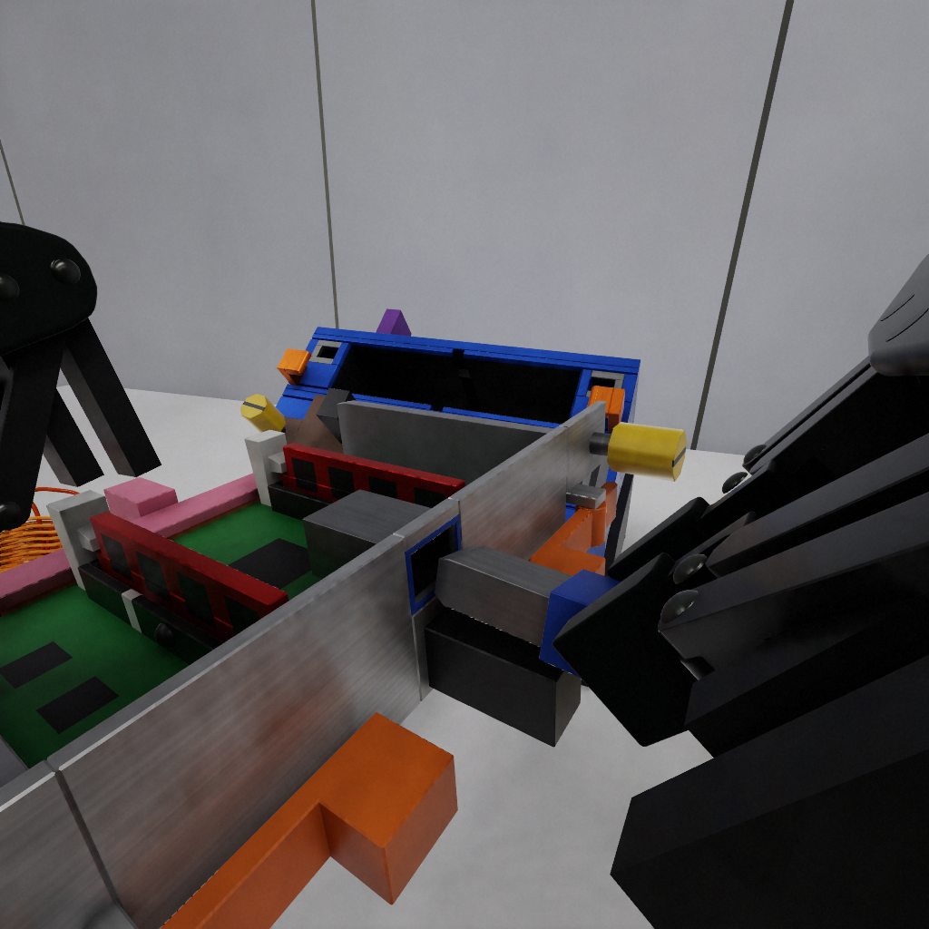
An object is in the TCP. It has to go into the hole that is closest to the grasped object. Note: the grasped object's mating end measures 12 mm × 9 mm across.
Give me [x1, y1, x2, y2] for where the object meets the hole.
[360, 410, 590, 640]
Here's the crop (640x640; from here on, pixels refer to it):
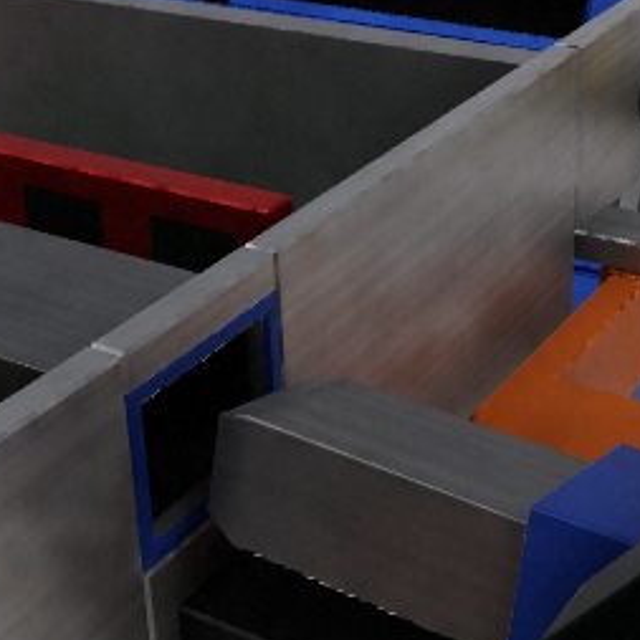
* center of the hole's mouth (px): (214, 427)
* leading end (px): (254, 444)
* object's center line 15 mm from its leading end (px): (445, 517)
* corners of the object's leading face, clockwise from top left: (213, 408), (304, 372), (291, 476), (199, 521)
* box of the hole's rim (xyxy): [148, 323, 272, 538]
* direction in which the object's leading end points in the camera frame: [-0.82, -0.21, 0.53]
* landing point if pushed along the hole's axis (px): (216, 431)

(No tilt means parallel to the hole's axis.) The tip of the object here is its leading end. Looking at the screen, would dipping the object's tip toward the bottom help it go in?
Yes

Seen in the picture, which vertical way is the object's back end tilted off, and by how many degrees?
Down, 2.1°

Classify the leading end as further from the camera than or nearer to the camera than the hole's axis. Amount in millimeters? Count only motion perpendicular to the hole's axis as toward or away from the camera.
further, 0.4 mm

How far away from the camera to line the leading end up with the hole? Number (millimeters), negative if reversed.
-0.4

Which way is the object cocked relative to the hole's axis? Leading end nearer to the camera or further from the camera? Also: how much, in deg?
nearer, 1.3 deg

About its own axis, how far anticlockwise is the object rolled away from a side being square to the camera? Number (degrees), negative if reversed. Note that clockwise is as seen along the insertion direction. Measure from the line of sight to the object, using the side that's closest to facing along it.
+25.8

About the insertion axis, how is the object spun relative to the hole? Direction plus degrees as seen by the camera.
CW 14.2°

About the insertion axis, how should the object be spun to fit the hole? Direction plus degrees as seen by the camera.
CCW 14.2°

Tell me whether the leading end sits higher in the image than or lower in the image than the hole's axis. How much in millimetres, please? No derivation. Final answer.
lower, 0.2 mm
